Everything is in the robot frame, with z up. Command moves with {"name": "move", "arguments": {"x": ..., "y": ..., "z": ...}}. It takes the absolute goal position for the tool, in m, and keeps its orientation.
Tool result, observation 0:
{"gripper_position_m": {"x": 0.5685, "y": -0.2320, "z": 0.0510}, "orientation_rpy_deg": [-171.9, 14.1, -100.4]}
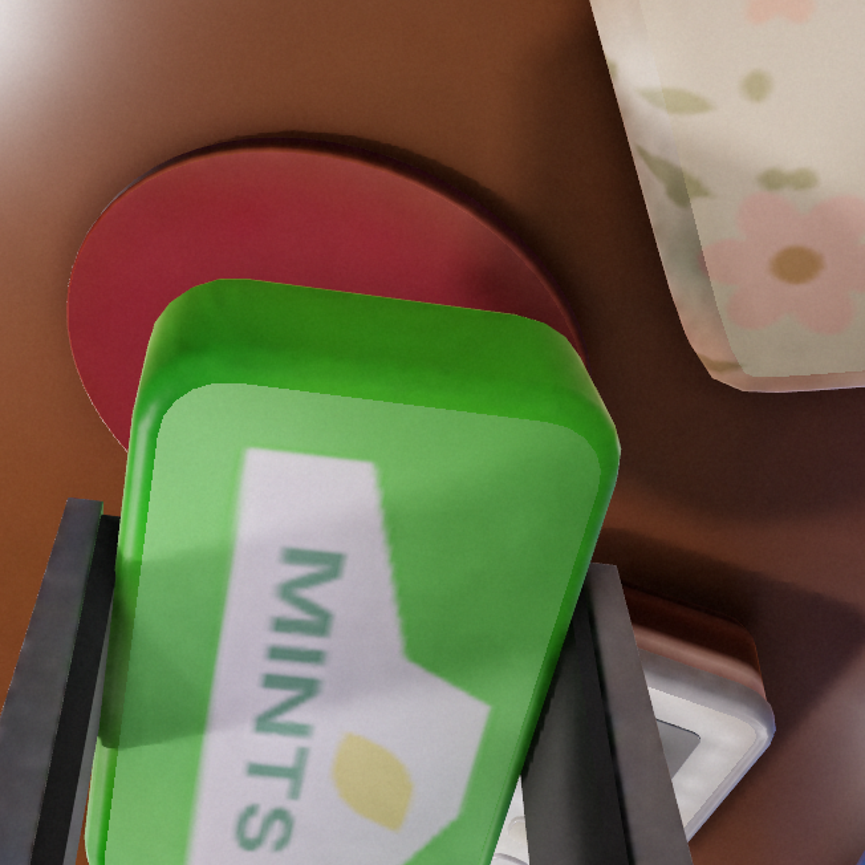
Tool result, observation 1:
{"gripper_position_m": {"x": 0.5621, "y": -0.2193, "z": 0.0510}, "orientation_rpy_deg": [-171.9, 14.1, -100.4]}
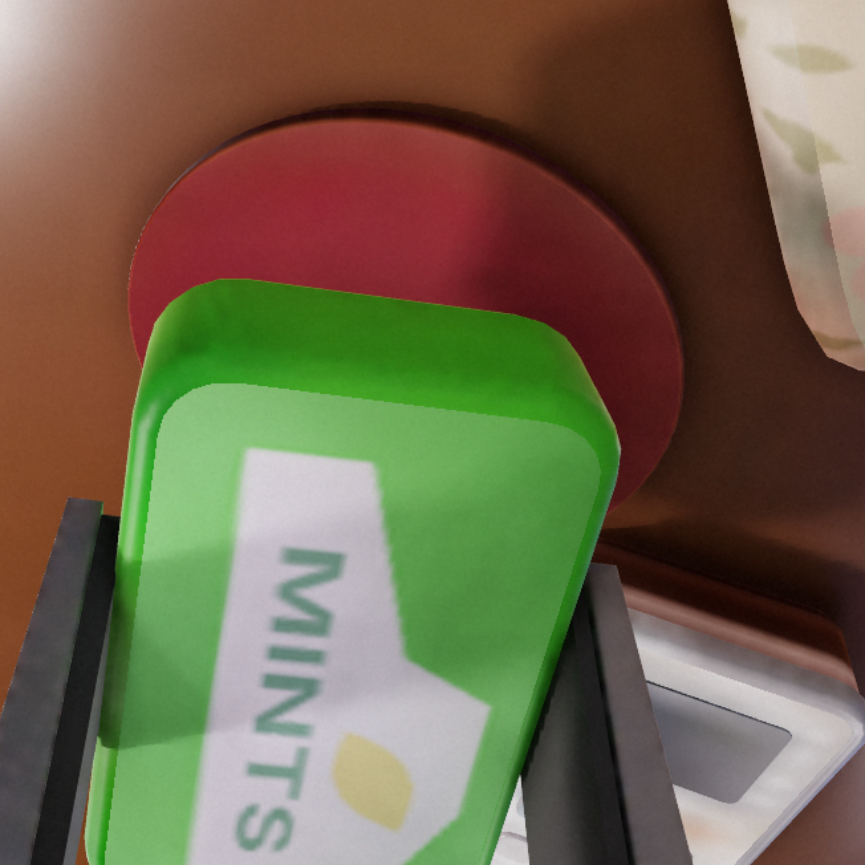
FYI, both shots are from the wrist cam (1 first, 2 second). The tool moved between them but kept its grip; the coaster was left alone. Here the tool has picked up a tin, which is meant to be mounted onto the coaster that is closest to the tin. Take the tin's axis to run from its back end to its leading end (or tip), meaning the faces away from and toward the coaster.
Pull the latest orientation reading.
[-171.9, 14.1, -100.4]

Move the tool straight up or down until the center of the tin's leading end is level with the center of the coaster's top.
{"name": "move", "arguments": {"x": 0.5621, "y": -0.2193, "z": 0.0098}}

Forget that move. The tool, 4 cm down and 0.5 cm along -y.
{"name": "move", "arguments": {"x": 0.5621, "y": -0.2243, "z": 0.0110}}
